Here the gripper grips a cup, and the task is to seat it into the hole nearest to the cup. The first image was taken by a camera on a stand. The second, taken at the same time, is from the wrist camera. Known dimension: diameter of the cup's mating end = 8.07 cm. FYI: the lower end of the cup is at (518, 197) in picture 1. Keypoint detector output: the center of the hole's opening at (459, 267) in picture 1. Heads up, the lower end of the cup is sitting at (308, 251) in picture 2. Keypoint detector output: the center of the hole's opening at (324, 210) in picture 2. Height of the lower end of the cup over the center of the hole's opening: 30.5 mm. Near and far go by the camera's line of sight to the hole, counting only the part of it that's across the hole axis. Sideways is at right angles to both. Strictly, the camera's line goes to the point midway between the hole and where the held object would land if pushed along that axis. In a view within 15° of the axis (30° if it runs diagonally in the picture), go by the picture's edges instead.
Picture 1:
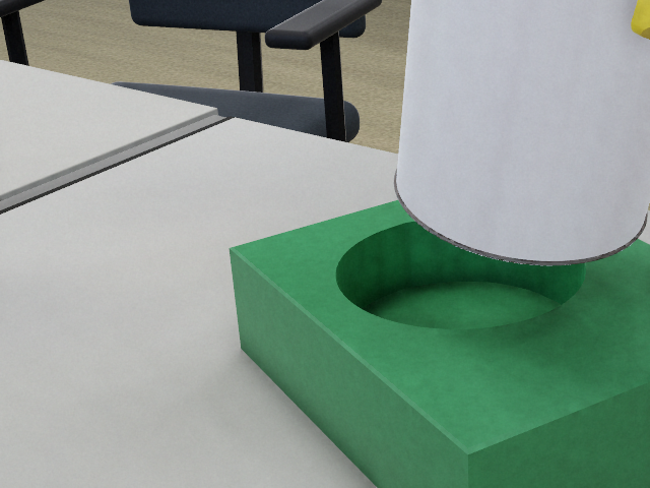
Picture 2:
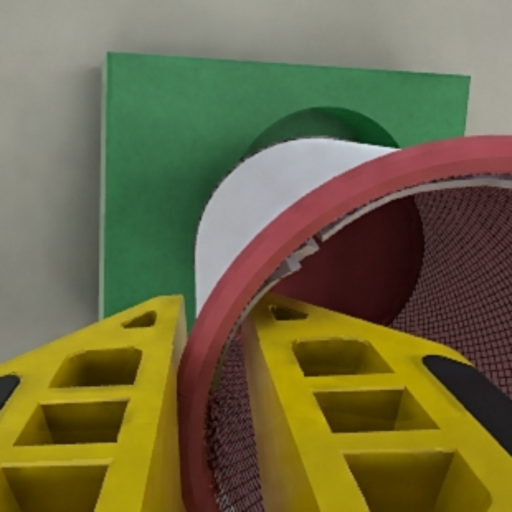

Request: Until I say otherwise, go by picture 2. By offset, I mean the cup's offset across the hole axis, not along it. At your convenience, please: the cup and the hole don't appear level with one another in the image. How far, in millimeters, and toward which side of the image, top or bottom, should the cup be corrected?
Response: Toward the top, 16 mm
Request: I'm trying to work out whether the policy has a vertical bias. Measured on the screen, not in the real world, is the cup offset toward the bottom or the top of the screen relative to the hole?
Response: Bottom
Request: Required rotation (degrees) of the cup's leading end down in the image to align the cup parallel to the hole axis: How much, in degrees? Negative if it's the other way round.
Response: +7
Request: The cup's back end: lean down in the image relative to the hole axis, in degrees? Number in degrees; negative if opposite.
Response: +7
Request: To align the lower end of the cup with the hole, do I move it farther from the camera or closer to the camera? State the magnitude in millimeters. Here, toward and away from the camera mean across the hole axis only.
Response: Farther, 16 mm
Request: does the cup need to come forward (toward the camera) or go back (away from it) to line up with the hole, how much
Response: back, 16 mm
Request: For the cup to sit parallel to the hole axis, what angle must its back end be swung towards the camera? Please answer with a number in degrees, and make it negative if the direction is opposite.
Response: -9
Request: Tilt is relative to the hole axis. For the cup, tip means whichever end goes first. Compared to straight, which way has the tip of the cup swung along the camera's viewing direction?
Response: Away from the camera
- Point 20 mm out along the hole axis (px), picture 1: (457, 213)
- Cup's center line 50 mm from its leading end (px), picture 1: (545, 52)
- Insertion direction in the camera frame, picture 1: [0.07, 0.90, 0.43]
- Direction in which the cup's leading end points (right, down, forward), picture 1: [-0.07, 0.83, 0.55]
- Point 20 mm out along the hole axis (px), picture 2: (349, 219)
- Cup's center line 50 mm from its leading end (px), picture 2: (360, 310)
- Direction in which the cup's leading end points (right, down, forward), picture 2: [-0.01, -0.18, 0.98]
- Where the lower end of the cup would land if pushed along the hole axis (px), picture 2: (274, 233)
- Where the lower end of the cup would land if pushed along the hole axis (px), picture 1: (518, 282)
